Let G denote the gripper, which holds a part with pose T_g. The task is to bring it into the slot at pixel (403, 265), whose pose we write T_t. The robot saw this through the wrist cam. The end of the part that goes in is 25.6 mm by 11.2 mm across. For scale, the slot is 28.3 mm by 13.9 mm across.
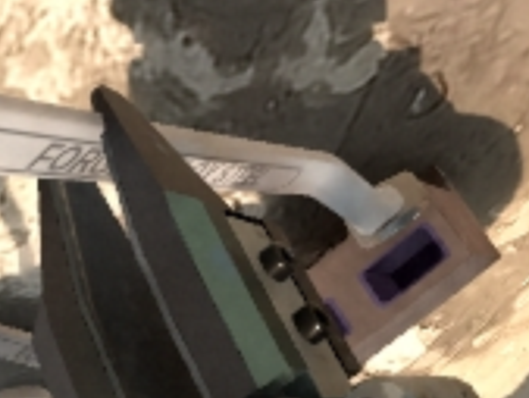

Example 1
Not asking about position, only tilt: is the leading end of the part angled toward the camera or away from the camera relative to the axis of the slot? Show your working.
If it were straight, the part would be seen about 19° from end-on
It's seen about 16° from end-on
Its back end leans 19 - 16 = 3° toward the camera, so its leading end points away from the camera
Answer: Away

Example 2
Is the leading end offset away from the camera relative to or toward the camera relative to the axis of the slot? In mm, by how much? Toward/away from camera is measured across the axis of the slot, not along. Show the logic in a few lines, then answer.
Leading end at [398, 210], slot at [403, 265]
Gap along the axis ≈ 26.6 mm
Pushed straight in, it lands at [422, 215]
Its miss has a component of 12.5 px toward the camera
Scale that way ≈ 2.76 px/mm
Offset = 12.5 / 2.76 = 4.5 mm
Answer: 4.5 mm toward

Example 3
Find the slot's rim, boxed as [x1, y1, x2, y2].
[361, 224, 446, 305]

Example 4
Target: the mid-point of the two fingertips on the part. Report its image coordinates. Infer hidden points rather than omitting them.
[78, 110]

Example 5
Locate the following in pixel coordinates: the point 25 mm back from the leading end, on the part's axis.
[375, 209]

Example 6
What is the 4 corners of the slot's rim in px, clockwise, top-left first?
[361, 274], [423, 224], [446, 256], [383, 305]

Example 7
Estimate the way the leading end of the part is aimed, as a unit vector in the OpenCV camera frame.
[0.41, 0.19, 0.89]

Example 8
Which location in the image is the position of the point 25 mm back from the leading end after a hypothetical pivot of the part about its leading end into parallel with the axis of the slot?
[371, 204]

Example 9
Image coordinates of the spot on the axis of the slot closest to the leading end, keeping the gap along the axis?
[377, 264]
